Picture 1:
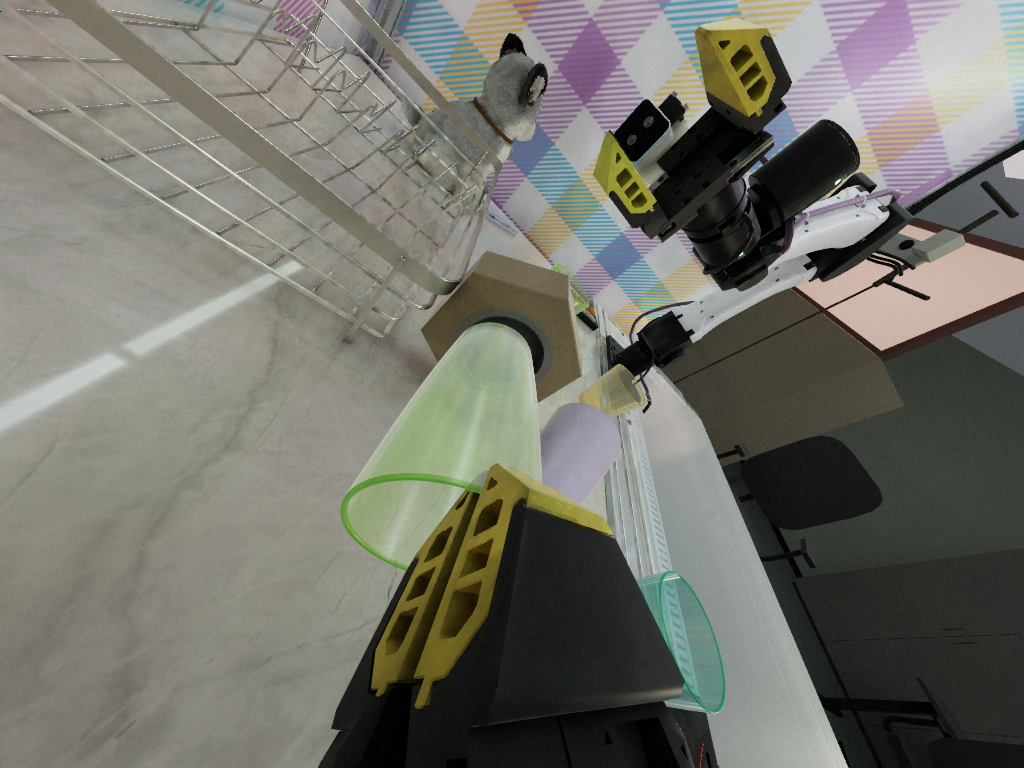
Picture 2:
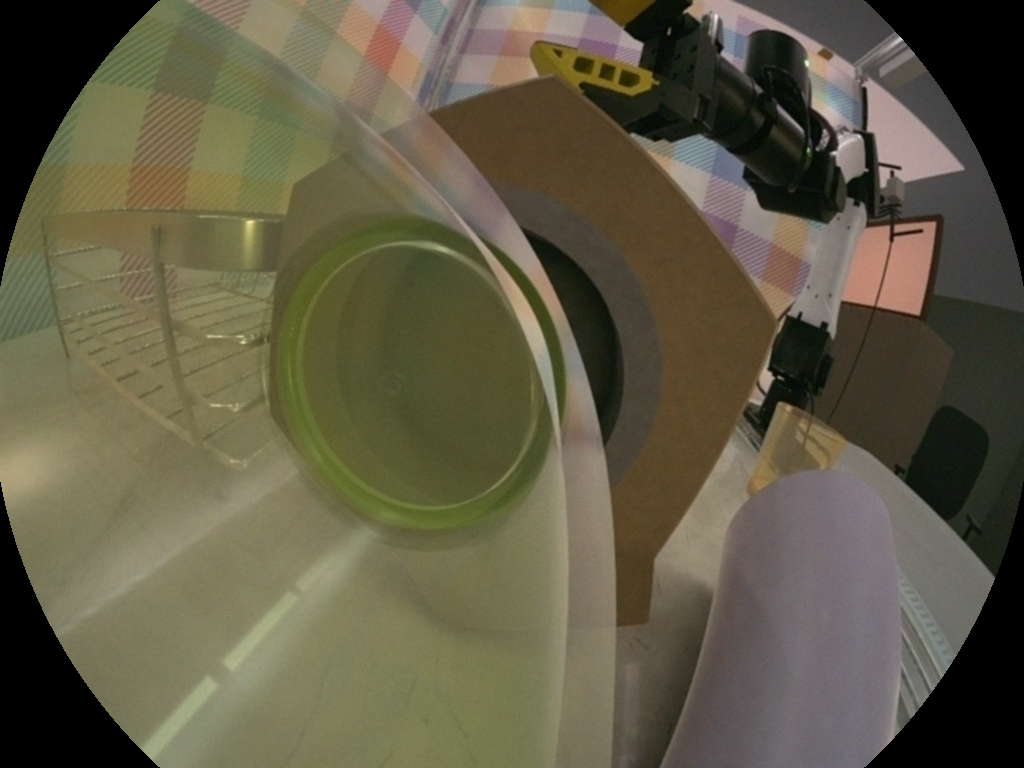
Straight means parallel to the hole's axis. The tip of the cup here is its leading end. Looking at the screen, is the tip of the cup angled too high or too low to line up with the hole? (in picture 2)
Too low

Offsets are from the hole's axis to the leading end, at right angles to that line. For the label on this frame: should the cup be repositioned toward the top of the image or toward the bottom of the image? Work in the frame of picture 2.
Bottom

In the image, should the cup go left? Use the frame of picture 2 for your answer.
No
